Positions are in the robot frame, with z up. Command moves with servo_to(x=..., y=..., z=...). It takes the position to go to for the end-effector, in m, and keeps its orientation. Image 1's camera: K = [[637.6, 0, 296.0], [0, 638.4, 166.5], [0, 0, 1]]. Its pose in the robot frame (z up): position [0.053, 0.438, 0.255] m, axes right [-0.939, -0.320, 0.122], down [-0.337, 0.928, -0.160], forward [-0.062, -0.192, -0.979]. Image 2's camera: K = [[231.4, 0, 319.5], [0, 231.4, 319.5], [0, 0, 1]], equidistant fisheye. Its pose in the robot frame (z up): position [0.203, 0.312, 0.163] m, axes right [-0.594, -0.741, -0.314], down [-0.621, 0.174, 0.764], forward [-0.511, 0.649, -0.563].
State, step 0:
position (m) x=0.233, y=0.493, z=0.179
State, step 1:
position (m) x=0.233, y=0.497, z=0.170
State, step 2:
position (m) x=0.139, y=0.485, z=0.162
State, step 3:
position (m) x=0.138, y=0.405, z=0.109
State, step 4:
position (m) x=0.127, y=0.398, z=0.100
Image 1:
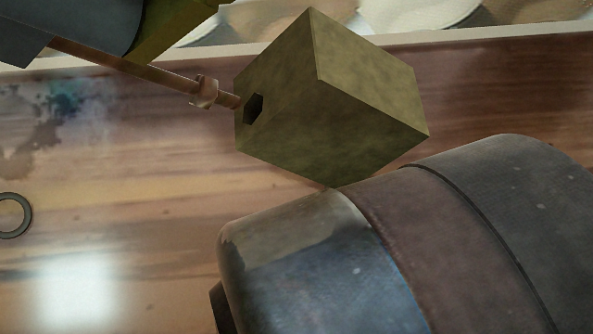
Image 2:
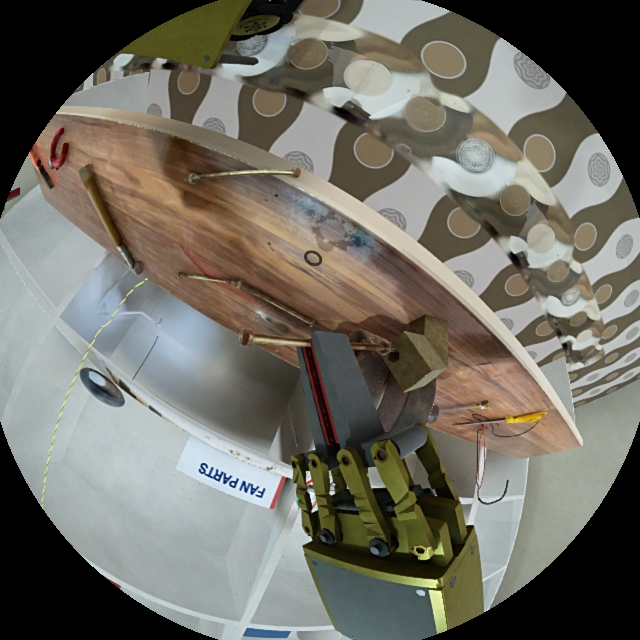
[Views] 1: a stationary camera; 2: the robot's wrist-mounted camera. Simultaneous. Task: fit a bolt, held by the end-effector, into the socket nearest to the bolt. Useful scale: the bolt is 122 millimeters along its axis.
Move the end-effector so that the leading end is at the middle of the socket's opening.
servo_to(x=0.122, y=0.399, z=0.104)
